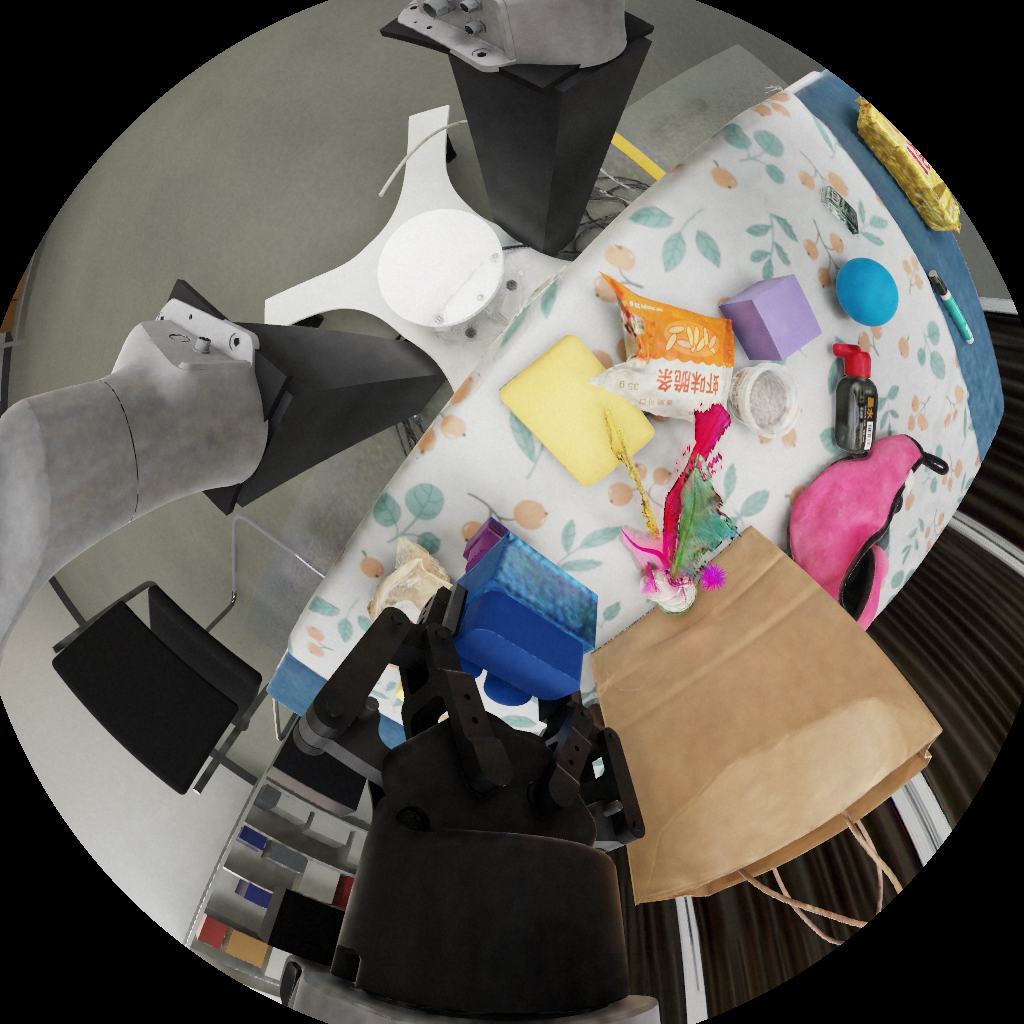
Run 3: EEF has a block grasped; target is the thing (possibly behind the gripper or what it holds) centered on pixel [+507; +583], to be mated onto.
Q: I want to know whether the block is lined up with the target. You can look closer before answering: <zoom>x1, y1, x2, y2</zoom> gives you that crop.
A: <zoom>390, 410, 740, 760</zoom>
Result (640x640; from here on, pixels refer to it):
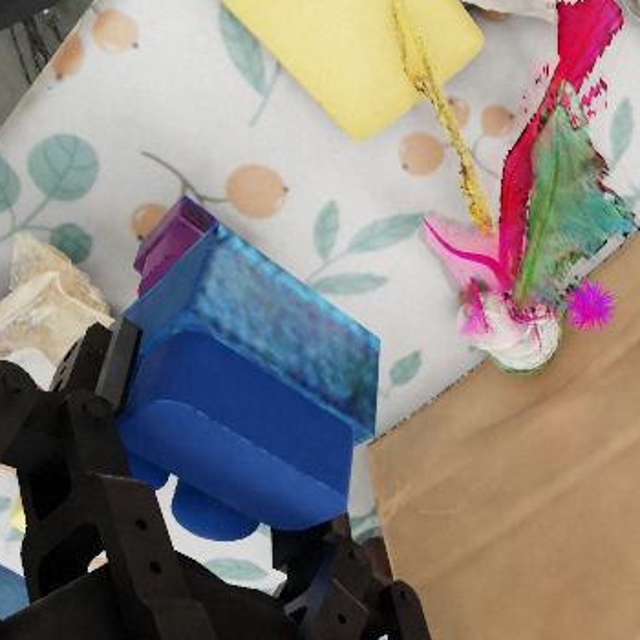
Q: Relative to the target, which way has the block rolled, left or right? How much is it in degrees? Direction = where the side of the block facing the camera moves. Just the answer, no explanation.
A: Left, 1°
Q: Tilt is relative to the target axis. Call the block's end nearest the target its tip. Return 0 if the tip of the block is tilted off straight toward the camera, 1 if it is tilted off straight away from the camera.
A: 0
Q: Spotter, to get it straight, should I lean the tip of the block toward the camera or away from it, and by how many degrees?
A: Away from the camera, 12°
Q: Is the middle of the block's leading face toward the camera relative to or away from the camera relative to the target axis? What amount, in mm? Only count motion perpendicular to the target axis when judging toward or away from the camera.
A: Toward, 16.1 mm
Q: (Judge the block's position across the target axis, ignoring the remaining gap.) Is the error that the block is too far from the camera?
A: No
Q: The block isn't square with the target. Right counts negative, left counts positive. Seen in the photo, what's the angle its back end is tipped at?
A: 8°
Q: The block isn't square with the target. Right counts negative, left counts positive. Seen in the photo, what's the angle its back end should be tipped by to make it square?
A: -8°
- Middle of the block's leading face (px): (238, 335)
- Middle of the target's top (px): (214, 317)
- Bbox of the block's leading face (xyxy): [106, 220, 383, 422]
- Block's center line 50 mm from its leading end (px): (203, 469)
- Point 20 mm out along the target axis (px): (211, 349)
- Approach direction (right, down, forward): [0.04, -0.37, 0.93]
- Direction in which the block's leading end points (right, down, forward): [0.20, -0.55, 0.81]
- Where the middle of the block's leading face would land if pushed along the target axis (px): (240, 281)
